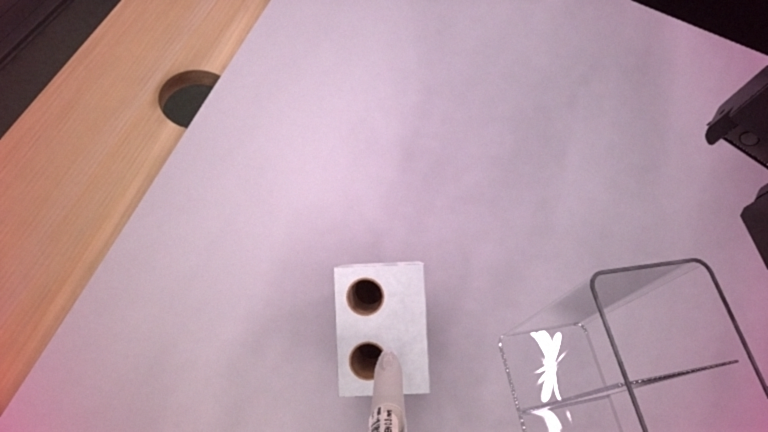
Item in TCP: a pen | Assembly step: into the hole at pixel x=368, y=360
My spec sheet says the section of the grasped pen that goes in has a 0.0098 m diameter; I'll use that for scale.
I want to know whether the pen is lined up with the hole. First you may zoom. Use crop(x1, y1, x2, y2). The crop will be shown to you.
crop(330, 270, 470, 410)
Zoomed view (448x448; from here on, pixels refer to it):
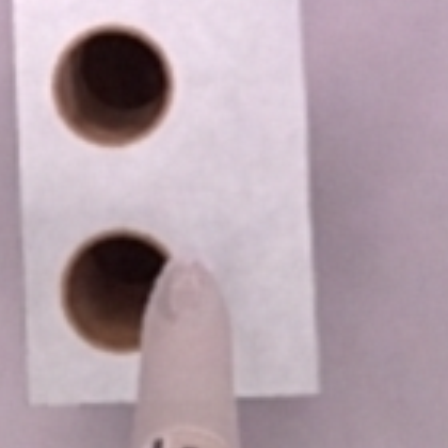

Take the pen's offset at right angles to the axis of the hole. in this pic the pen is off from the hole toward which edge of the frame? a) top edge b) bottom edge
a

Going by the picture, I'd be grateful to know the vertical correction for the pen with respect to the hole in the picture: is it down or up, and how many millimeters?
Down, 5.5 mm

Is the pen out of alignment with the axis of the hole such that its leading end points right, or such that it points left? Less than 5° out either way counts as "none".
none

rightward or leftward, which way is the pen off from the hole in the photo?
rightward

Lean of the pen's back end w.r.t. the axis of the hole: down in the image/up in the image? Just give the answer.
down

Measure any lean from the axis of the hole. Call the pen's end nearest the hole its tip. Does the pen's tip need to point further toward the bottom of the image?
Yes
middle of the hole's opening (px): [121, 291]
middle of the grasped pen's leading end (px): [188, 257]
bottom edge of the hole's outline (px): [121, 347]
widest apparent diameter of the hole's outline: 113 px
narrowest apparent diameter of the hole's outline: 111 px
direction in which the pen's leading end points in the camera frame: [0.01, -0.11, 0.99]
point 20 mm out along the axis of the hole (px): [113, 327]

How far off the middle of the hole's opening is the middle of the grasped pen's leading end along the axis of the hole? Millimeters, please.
Hard to tell from nearly end-on: probably 0 to 19 mm. A look from the side would help.
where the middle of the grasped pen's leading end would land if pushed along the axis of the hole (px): [188, 247]
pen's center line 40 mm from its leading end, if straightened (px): [183, 333]
